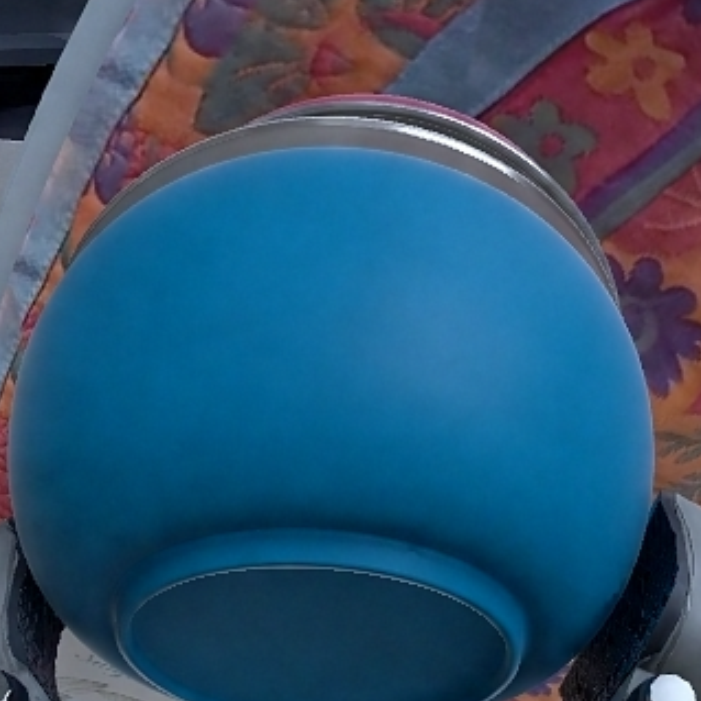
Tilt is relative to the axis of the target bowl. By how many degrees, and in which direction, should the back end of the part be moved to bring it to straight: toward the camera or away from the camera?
10°, toward the camera

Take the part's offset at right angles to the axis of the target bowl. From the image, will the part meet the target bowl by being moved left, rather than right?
No

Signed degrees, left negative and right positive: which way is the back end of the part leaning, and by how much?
+5°
